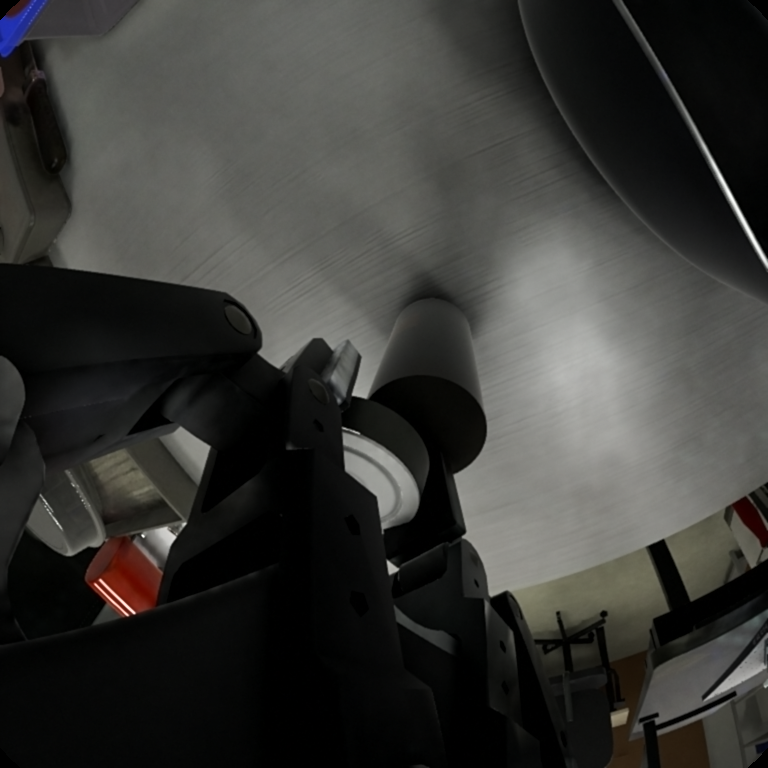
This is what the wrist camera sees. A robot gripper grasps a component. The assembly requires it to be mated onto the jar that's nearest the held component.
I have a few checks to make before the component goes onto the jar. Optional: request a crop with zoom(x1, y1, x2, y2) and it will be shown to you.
zoom(170, 270, 560, 660)
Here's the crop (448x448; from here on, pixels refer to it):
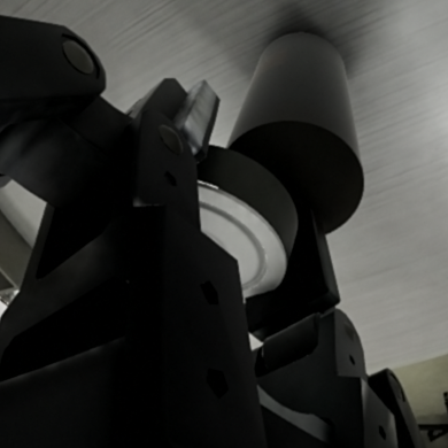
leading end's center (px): (215, 211)
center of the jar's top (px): (289, 187)
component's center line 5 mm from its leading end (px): (209, 225)
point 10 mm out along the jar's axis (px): (287, 210)
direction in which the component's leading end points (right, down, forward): [0.27, -0.55, 0.79]
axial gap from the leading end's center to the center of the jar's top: 15.0 mm
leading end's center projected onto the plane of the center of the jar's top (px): (227, 177)
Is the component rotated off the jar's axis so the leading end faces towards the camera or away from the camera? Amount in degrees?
towards, 8 degrees
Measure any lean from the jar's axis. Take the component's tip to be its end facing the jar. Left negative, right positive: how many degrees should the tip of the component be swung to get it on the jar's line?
-6°
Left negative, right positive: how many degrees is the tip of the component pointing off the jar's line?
6°
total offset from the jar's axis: 17.3 mm
